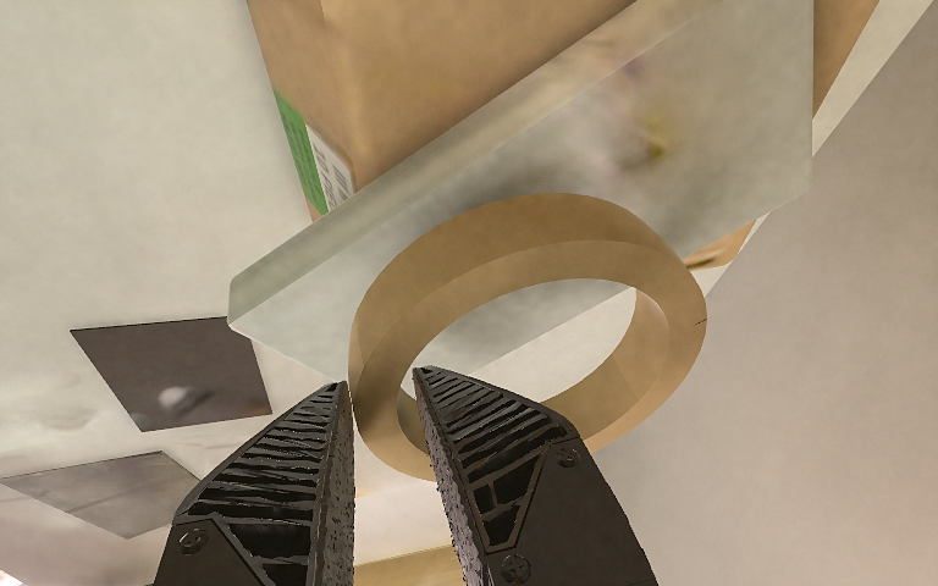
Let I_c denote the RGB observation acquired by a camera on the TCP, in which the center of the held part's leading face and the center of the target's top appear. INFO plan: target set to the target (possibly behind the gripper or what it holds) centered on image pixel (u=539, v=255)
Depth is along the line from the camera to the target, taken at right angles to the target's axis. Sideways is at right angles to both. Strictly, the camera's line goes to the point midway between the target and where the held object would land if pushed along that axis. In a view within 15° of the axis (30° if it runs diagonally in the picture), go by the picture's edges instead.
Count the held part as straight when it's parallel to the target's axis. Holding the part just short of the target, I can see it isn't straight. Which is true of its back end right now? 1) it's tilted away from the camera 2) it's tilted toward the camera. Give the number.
2
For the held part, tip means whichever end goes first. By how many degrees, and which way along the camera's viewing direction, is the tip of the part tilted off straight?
6° away from the camera
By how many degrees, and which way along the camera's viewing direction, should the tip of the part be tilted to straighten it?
6° toward the camera
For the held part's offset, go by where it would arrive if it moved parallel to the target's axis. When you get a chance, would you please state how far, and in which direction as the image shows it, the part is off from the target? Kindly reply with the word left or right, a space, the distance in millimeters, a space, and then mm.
left 17 mm
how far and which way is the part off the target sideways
17 mm left
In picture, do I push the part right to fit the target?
Yes
